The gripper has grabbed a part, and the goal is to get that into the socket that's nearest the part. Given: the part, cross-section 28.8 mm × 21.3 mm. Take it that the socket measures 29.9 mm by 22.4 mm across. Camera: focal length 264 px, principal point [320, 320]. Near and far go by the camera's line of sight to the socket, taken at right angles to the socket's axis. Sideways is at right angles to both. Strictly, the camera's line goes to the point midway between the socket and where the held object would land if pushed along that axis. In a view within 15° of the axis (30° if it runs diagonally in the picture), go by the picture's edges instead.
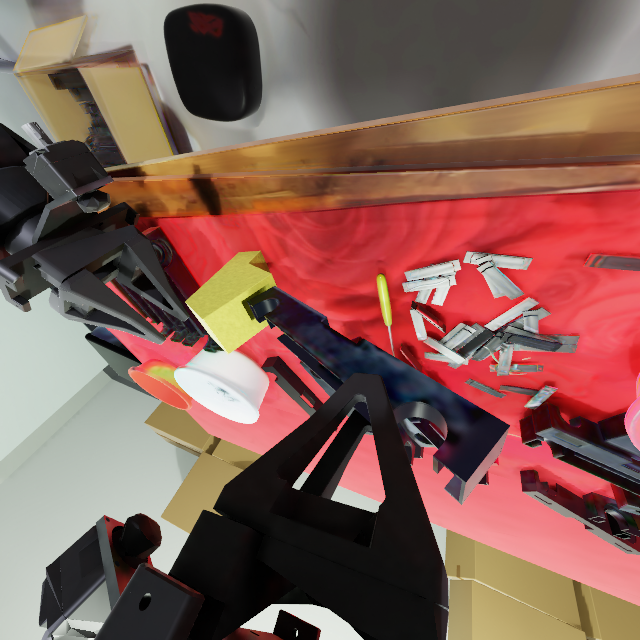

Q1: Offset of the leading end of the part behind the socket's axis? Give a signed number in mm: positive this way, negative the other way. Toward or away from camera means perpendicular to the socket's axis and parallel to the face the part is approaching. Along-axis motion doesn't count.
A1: 3.4
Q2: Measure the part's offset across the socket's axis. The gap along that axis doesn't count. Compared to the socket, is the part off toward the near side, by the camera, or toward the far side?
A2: Toward the far side, 3.4 mm.
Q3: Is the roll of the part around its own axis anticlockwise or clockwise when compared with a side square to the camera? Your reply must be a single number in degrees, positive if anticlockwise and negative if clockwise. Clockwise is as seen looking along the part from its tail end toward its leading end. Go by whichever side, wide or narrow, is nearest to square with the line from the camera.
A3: -25.4
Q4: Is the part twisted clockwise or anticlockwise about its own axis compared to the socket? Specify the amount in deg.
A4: clockwise, 2.3 degrees
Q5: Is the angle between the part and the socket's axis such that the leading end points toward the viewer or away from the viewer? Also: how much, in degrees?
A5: away, 3.8 degrees
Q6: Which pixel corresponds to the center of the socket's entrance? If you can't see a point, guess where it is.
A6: [260, 302]
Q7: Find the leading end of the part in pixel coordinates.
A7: [265, 303]
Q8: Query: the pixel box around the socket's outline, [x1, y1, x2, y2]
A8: [240, 283, 277, 320]
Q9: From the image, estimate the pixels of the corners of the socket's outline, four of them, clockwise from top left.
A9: [240, 301], [268, 283], [277, 302], [251, 320]
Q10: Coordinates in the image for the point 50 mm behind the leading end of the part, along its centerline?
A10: [293, 323]
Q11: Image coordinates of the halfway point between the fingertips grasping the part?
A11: [371, 389]
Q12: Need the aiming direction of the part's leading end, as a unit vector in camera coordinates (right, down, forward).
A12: [-0.58, -0.37, 0.72]
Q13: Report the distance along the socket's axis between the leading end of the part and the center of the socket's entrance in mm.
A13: 2.7 mm
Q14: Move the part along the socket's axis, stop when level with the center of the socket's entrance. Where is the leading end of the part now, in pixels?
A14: [263, 302]
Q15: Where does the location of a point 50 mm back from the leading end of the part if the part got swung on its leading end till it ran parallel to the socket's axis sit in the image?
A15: [298, 322]
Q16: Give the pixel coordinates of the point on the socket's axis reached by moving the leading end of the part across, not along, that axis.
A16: [261, 303]
